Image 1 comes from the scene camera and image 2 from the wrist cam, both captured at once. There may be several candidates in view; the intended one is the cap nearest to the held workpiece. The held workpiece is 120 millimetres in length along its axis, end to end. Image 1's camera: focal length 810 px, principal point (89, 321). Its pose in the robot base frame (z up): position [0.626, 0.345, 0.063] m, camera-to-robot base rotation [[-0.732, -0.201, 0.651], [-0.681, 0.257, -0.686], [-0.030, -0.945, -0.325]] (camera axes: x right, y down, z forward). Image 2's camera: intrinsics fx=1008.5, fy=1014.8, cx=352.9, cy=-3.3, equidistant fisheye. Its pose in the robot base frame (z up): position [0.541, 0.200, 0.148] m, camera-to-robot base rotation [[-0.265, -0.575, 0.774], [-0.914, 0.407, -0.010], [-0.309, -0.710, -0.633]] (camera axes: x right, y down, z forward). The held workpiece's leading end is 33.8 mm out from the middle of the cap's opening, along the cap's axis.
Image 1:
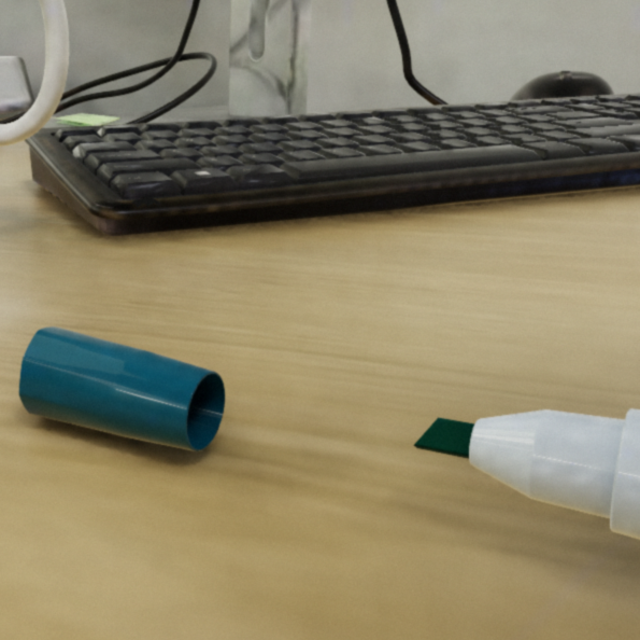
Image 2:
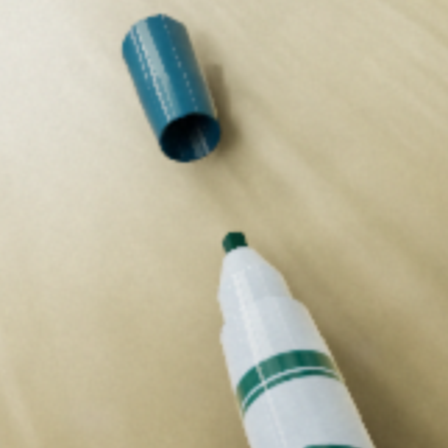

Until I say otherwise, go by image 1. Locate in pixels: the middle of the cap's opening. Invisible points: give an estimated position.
(206, 411)
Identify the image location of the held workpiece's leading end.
(417, 437)
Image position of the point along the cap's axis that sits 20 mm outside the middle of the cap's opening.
(320, 440)
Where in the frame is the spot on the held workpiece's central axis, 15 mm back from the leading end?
(533, 460)
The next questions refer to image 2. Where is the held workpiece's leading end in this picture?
(229, 235)
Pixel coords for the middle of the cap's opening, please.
(190, 137)
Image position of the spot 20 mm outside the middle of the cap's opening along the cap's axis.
(214, 200)
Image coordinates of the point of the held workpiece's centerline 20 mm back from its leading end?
(257, 312)
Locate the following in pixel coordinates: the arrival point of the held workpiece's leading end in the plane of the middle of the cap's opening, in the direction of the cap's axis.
(185, 124)
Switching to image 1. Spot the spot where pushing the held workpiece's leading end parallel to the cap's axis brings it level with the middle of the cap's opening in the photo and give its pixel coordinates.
(208, 388)
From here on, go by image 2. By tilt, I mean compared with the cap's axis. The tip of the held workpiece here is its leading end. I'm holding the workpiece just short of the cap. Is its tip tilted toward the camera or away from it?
Away from the camera.
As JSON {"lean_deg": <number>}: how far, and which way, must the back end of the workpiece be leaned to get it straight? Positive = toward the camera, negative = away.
{"lean_deg": -3}
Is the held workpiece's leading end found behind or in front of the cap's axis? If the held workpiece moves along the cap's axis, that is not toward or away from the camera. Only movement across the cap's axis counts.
in front
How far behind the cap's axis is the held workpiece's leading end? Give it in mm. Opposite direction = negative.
-4.1
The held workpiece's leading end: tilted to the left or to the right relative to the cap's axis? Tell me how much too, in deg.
1 deg right
